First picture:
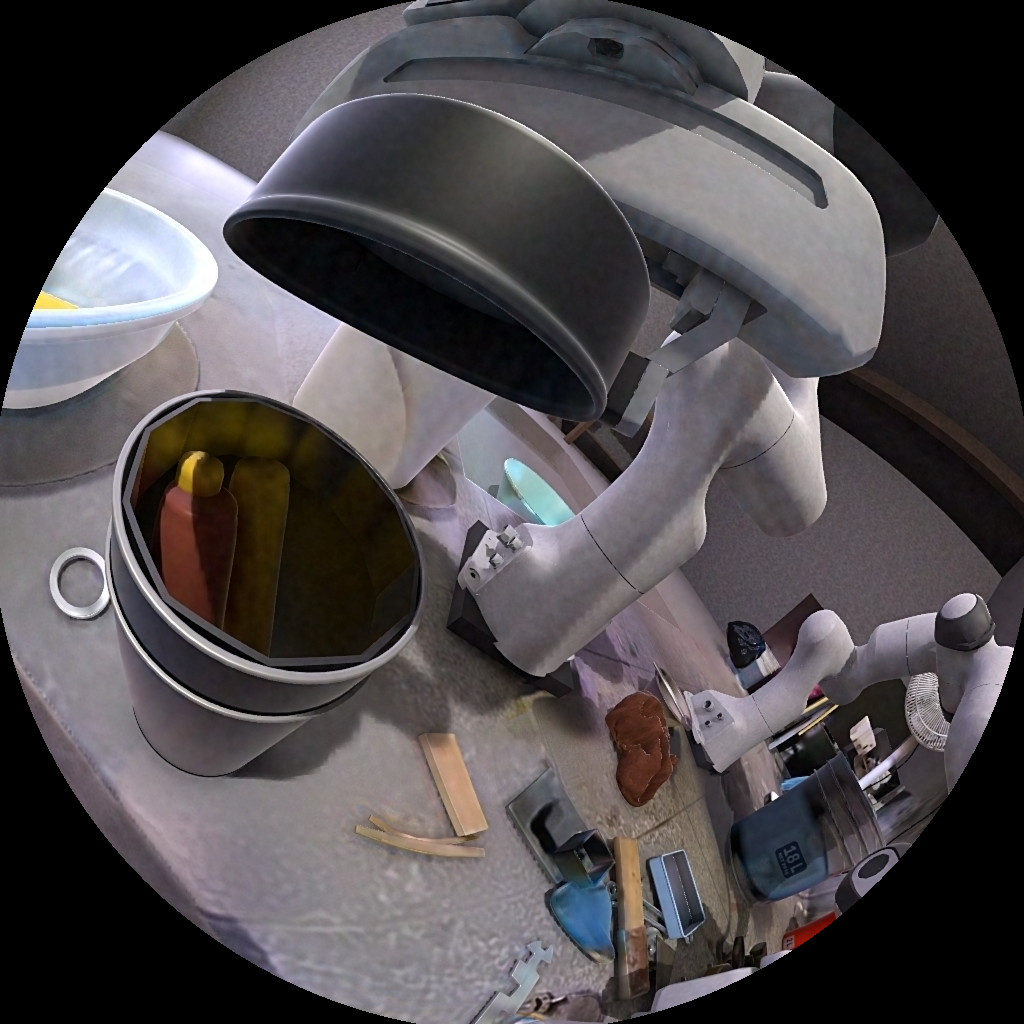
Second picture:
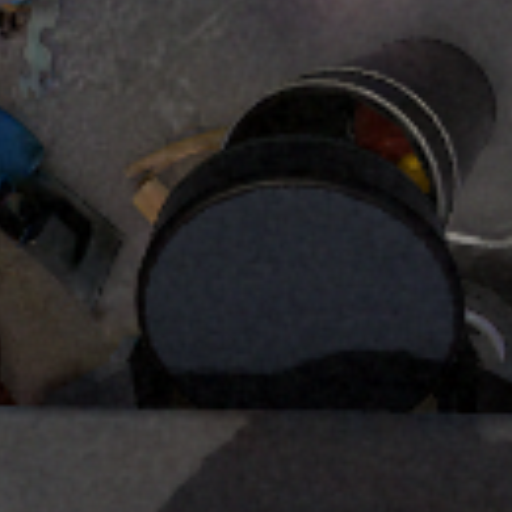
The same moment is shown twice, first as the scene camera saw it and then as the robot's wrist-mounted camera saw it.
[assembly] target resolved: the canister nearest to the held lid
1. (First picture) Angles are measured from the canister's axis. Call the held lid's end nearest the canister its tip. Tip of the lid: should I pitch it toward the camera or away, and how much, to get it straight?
Away, 18°
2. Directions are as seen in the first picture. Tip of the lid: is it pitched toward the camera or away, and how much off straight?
Toward, 18°
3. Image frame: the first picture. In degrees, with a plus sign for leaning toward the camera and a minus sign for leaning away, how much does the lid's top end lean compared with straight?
-18°
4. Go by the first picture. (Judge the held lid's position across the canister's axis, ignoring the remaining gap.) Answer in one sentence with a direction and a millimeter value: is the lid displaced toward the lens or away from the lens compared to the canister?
It is displaced 11 mm away from the lens.
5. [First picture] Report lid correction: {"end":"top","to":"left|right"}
{"end":"top","to":"right"}
